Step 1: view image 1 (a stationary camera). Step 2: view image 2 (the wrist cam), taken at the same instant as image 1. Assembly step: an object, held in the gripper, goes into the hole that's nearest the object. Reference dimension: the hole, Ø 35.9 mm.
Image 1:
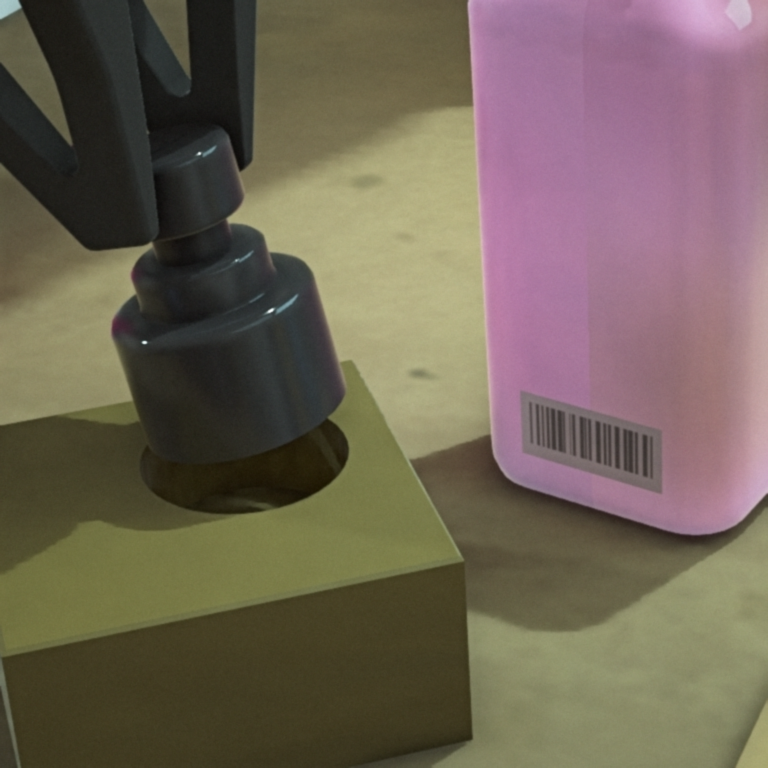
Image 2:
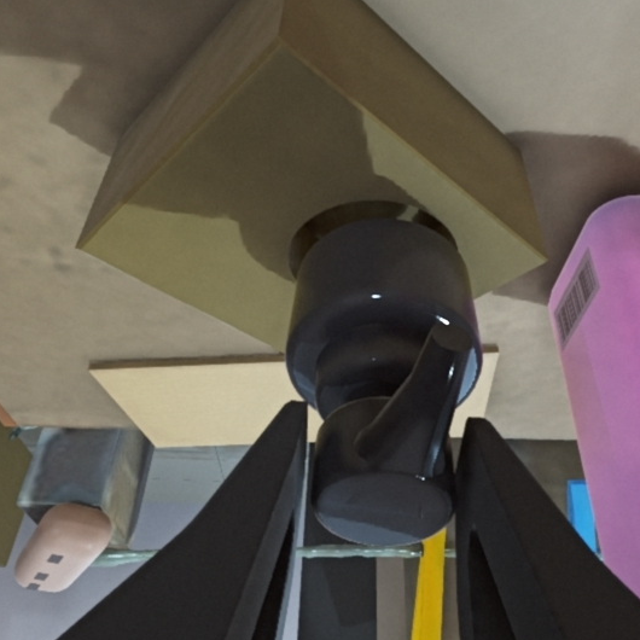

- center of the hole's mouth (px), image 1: (244, 456)
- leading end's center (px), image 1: (246, 411)
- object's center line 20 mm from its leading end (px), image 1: (213, 306)
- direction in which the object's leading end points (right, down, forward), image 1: [0.25, 0.88, 0.41]
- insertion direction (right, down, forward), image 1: [0.06, 0.86, 0.50]
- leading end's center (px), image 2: (382, 290)
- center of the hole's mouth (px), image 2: (372, 261)
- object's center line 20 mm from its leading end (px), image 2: (382, 361)
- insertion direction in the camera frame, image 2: [0.03, -0.75, 0.66]
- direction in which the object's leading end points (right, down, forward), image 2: [0.05, -0.60, 0.80]
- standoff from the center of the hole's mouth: 7.8 mm
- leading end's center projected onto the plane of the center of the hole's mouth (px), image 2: (381, 261)
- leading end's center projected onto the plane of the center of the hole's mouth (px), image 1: (250, 450)
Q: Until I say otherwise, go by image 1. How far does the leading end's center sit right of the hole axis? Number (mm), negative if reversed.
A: 1.1
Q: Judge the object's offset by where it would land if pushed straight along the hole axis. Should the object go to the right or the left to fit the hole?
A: It should go to the left.
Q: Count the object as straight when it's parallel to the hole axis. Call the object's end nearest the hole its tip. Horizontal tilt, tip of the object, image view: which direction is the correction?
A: Left
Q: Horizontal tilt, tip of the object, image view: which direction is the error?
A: Right
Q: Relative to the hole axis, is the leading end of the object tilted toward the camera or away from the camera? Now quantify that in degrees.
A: toward, 6°
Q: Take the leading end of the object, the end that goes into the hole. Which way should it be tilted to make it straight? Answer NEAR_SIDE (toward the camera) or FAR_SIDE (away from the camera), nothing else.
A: FAR_SIDE
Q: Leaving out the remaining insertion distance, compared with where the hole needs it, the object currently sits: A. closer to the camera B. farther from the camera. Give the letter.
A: B
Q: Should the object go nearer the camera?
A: Yes
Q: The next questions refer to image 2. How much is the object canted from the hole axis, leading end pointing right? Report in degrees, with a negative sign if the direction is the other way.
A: 1
